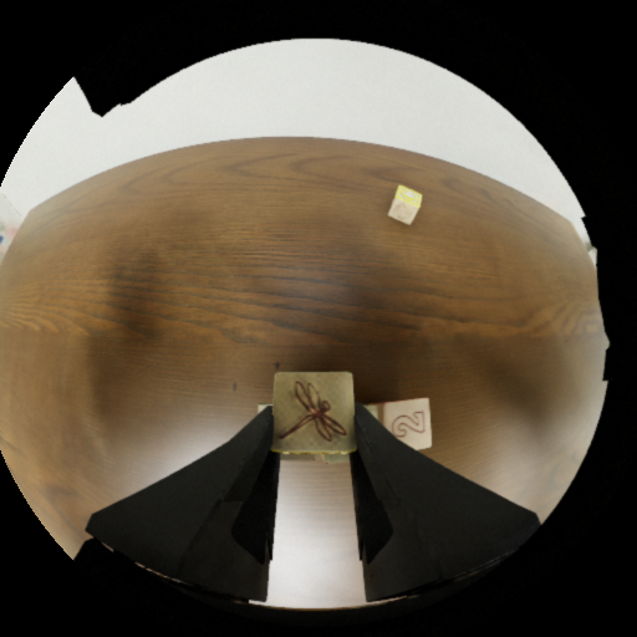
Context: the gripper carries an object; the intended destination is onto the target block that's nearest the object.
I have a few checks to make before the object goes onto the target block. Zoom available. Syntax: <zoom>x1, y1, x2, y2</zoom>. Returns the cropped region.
<zoom>220, 330, 390, 500</zoom>
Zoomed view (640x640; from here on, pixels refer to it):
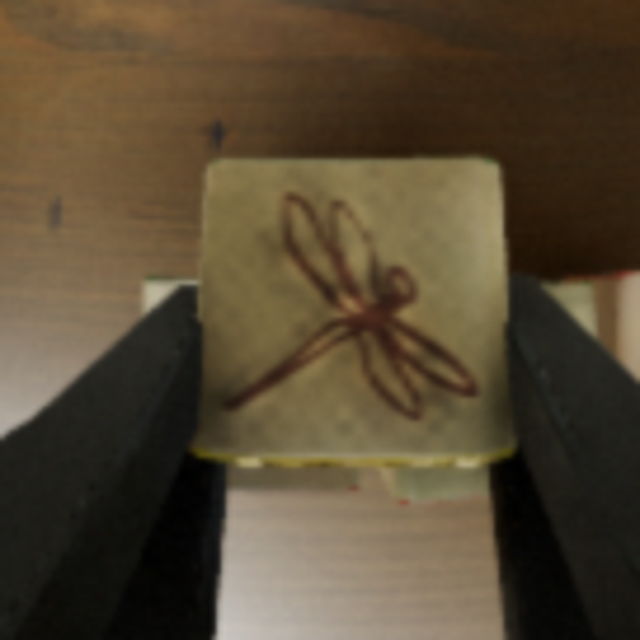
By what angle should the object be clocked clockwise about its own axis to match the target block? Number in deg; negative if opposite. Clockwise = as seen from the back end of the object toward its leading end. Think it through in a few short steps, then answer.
Across its leading end, its midline runs from (242, 349) to (478, 348)
Matched to the target block, that would run from (242, 351) to (478, 346)
So it's rolled about 1° clockwise
Final answer: -1
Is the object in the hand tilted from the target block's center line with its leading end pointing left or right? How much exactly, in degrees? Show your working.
Leading end at (359, 351)
20 mm back along its center line: (354, 322)
If it were straight, that would be at (373, 363)
The difference has a component of 18.0 px left
At about 9.71 px/mm, that's 18.0 / 9.71 = 1.9 mm
Its back end leans asin(1.9 / 20) = 5° that way, so its leading end points right
Final answer: 5 deg right
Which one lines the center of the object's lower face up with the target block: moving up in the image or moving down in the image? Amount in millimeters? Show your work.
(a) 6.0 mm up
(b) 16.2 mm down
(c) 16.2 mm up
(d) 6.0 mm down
Leading end at (359, 351), target block at (250, 387)
Gap along the axis ≈ 9.8 mm
Pushed straight on, it lands at (355, 346)
Its miss has a component of 42.6 px up in the image
Scale that way ≈ 7.13 px/mm
Offset = 42.6 / 7.13 = 6.0 mm
Final answer: d
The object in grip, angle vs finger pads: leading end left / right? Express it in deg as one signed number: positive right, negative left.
1
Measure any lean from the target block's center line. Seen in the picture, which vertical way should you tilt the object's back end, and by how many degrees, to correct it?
Down, 13°
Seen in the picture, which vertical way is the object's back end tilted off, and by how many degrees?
Up, 13°
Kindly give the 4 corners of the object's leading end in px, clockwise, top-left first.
(247, 238), (473, 237), (482, 464), (238, 465)
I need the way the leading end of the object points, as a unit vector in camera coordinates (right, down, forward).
[0.01, 0.56, 0.83]
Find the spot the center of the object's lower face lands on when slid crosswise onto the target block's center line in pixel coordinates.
(245, 395)
